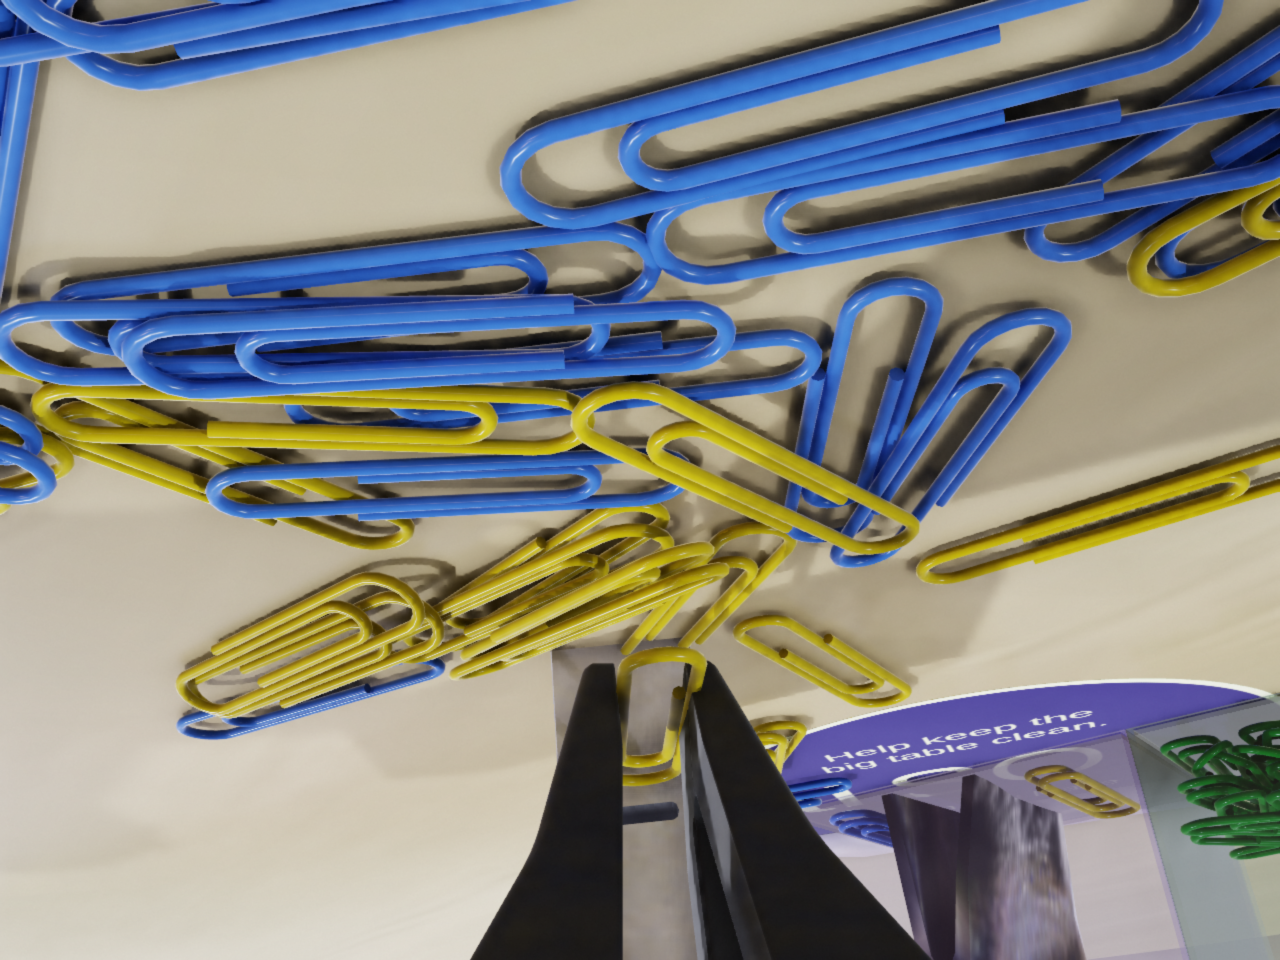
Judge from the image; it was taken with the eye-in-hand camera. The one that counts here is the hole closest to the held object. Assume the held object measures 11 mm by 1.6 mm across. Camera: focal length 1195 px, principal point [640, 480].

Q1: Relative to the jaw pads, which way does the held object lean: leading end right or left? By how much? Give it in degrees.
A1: right, 1 deg
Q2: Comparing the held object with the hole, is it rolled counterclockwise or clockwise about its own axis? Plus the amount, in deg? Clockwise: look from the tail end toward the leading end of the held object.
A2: 0 deg
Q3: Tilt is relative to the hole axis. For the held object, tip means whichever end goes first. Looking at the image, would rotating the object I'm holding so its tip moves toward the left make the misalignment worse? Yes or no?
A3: Yes
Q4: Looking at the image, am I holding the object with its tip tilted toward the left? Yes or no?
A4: Yes
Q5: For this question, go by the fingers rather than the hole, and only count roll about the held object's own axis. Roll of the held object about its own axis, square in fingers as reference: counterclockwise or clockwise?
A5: counterclockwise
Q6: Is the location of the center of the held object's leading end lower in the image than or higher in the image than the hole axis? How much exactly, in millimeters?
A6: higher, 4 mm
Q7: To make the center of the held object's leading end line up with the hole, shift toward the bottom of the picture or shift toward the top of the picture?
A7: down
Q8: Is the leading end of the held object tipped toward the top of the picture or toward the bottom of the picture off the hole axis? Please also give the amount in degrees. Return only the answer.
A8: 0 deg
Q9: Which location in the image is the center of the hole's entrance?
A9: [635, 814]
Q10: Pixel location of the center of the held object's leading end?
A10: [640, 781]
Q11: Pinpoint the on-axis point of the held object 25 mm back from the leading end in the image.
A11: [647, 727]
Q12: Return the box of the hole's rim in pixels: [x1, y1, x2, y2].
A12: [592, 802, 679, 826]
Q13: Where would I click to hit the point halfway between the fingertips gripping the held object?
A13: [647, 695]
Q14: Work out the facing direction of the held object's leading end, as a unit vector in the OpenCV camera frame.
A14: [-0.03, 0.48, 0.88]
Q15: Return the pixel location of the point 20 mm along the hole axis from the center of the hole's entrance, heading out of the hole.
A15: [626, 776]
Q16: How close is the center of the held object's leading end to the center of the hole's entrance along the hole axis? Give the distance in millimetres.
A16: Can't tell exactly when looking along the axis: probably 0 to 4 mm. A side view would help.
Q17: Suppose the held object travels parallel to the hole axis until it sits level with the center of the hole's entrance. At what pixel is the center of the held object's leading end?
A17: [641, 783]
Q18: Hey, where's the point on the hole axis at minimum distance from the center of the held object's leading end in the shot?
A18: [635, 812]
